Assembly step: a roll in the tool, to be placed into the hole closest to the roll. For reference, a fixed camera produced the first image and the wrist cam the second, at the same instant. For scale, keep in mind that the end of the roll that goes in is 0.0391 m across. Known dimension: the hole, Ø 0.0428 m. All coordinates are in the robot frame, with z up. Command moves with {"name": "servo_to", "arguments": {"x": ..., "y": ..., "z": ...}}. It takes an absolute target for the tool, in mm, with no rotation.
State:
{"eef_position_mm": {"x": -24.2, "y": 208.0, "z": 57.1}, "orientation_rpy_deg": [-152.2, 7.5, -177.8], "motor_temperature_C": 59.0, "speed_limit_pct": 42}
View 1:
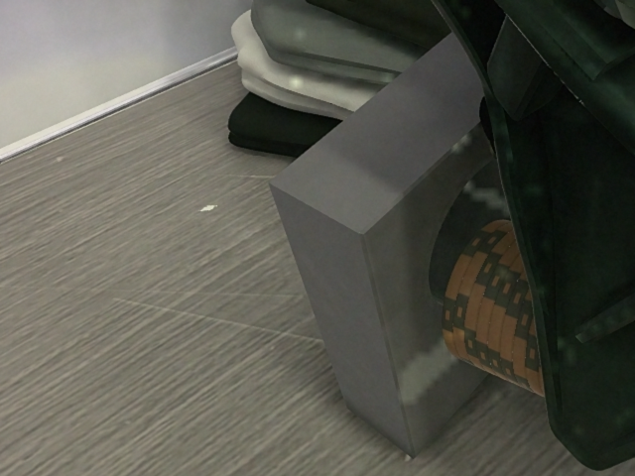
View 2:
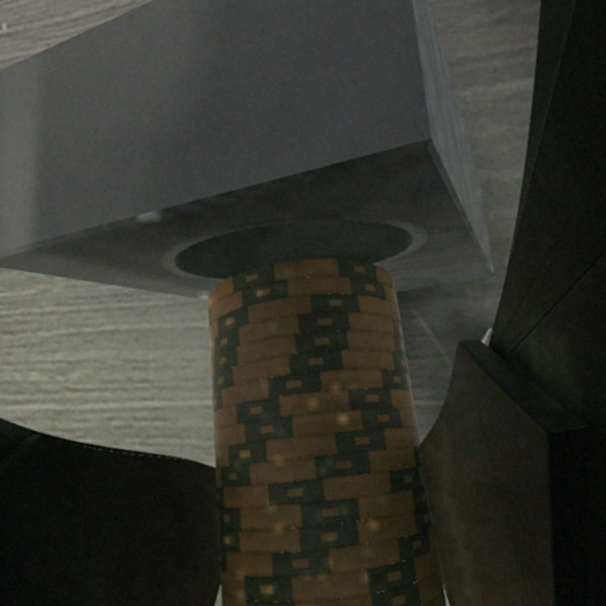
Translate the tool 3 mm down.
{"name": "servo_to", "arguments": {"x": -24.2, "y": 208.0, "z": 54.1}}
